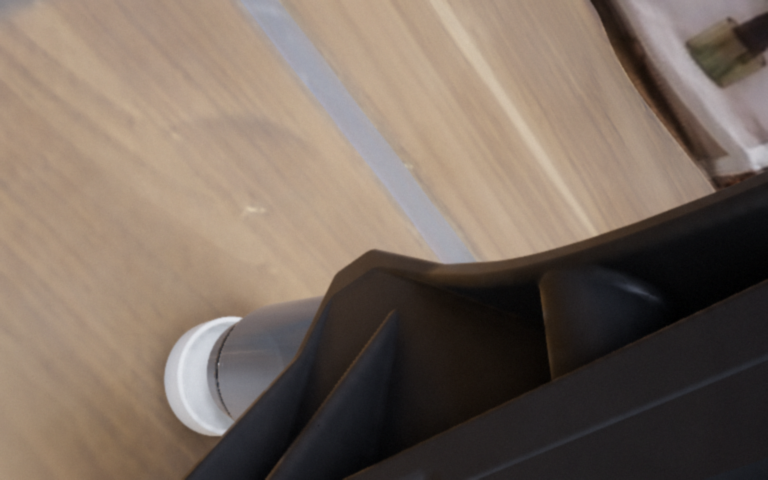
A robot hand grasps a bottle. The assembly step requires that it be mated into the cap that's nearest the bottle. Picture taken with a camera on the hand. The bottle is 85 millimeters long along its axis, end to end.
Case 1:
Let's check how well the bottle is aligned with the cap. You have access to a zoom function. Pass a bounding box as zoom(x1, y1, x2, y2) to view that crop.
zoom(110, 280, 310, 480)
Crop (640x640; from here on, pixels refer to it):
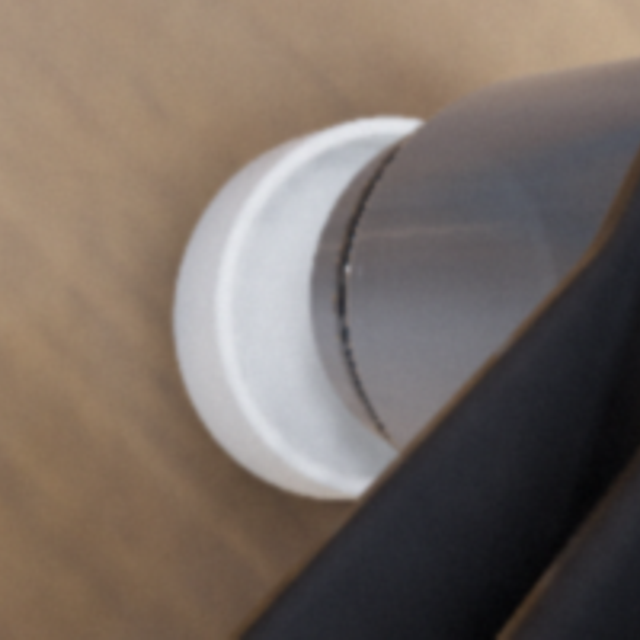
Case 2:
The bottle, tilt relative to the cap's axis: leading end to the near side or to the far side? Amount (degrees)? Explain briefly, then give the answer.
If it were straight, the bottle would be seen about 29° from end-on
It's seen about 25° from end-on
Its back end leans 29 - 25 = 4° to the near side, so its leading end points to the far side
Final answer: 4 deg to the far side
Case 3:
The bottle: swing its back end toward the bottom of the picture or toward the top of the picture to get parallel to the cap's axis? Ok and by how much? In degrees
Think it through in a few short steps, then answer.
Leading end at (470, 288)
10 mm back along its center line: (520, 288)
If it were straight, that would be at (527, 278)
The difference has a component of 8.8 px toward the bottom of the picture
At about 11.68 px/mm, that's 8.8 / 11.68 = 0.8 mm
Its back end leans asin(0.8 / 10) = 5° that way, so its leading end points toward the top of the picture
Final answer: 5 deg up
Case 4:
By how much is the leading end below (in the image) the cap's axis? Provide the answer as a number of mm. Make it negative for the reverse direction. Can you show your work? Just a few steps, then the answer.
Leading end at (470, 288), cap at (399, 302)
Gap along the axis ≈ 13.2 mm
Pushed straight in, it lands at (401, 300)
Its miss has a component of 1.6 px toward the top of the picture
Scale that way ≈ 10.67 px/mm
Offset = 1.6 / 10.67 = 0.1 mm
Final answer: -0.1
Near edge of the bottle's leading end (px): (309, 314)
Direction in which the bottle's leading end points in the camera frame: [-0.59, 0.15, 0.79]
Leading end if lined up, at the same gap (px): (468, 290)
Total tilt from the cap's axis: 6 deg
